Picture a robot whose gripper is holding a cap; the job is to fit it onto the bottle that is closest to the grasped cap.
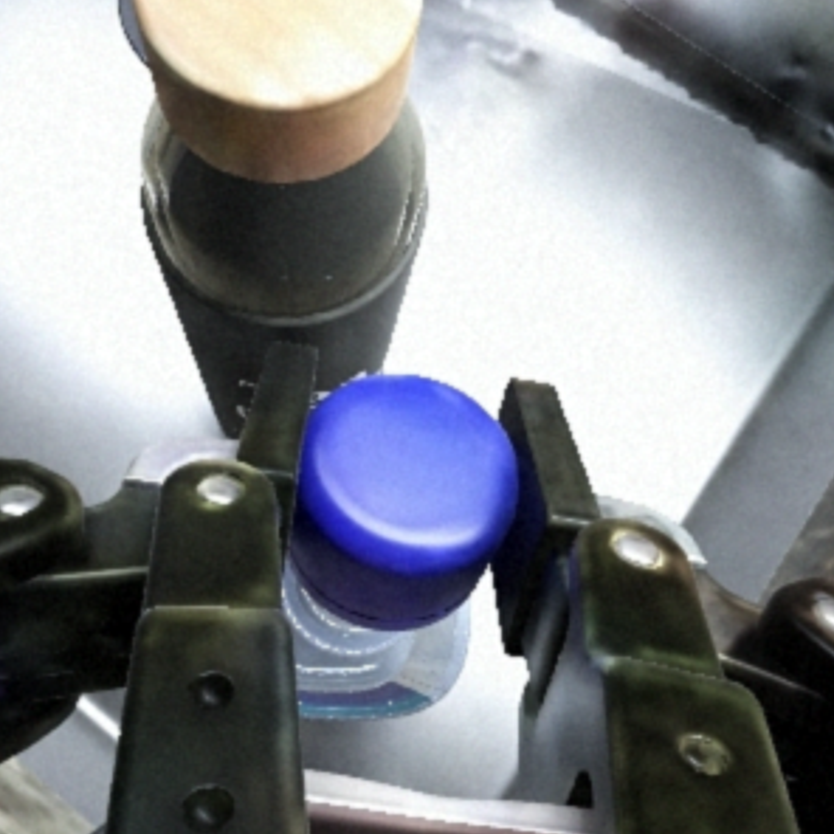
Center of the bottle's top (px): (359, 568)
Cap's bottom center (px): (385, 531)
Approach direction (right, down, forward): [-0.05, 0.27, 0.96]
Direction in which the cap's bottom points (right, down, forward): [-0.11, 0.55, 0.83]
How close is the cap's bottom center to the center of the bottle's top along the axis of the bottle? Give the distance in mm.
Unclear when looking along the axis: roughly 29 to 47 mm. A side view would help.
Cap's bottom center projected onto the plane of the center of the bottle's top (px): (366, 556)
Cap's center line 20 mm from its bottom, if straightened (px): (400, 511)
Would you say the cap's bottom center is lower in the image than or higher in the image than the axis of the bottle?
Higher
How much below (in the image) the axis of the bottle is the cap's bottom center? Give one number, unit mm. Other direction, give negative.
-2.4
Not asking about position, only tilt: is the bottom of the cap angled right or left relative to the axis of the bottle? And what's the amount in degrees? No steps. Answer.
Left, 3.7°
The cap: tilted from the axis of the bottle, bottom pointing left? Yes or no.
Yes
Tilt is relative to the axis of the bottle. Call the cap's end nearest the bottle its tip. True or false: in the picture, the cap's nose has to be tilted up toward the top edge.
True
